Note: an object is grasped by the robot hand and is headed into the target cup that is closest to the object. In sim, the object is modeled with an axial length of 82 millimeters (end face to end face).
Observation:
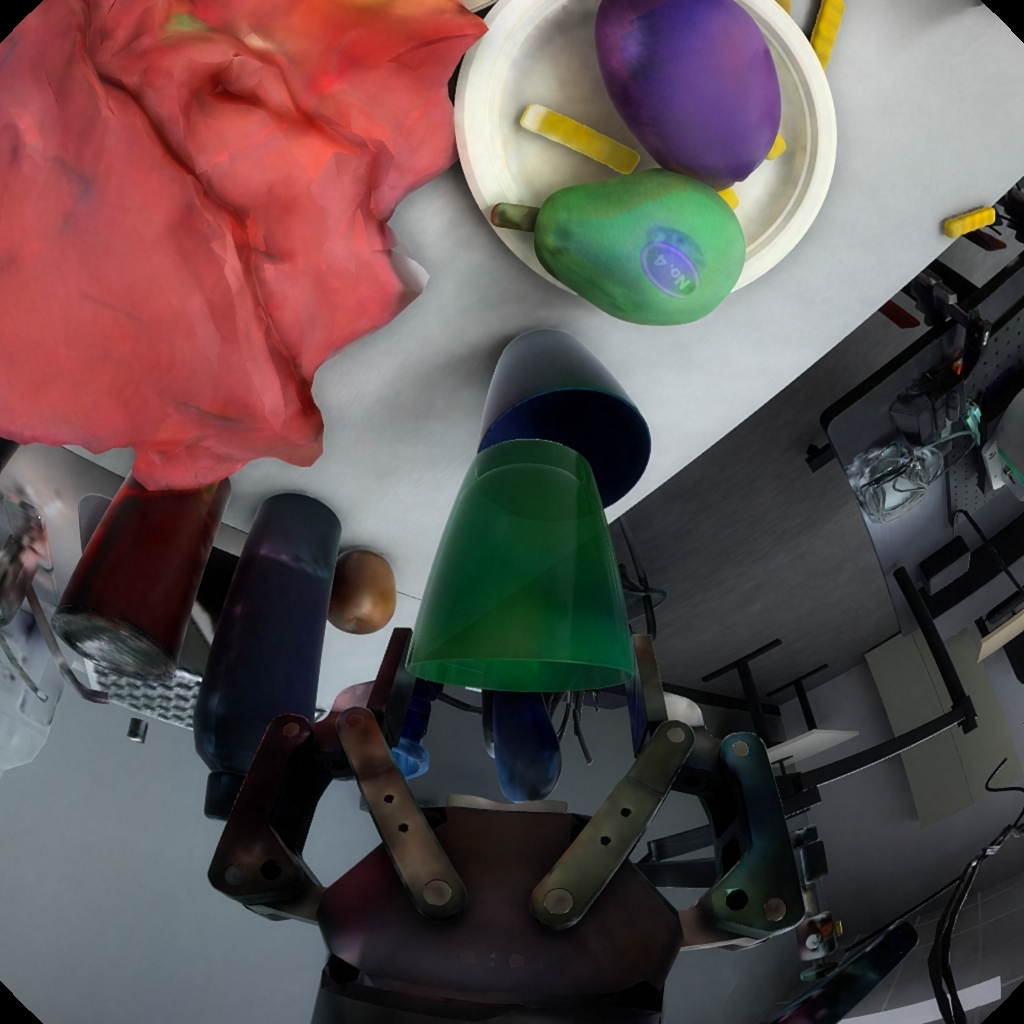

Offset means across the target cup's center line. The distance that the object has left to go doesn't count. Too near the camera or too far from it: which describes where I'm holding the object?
Too near the camera.
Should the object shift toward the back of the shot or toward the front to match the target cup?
Toward the back
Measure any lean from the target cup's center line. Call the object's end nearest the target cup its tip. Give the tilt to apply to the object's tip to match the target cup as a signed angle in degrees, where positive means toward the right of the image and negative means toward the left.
-9°
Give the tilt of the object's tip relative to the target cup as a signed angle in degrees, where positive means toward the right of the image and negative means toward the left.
+9°
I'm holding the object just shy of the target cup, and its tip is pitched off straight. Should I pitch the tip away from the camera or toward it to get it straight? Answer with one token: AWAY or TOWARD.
AWAY
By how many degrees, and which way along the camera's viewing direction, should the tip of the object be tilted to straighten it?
13° away from the camera
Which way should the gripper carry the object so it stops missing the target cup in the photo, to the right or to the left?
It should carry it to the right.
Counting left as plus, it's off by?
15.9 mm
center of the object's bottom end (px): (530, 474)
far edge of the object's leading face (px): (539, 504)
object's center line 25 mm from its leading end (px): (528, 529)
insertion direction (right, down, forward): [-0.08, -0.74, 0.67]
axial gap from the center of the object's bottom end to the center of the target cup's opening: 12.0 mm
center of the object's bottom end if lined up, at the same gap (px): (570, 480)
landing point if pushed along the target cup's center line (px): (527, 455)
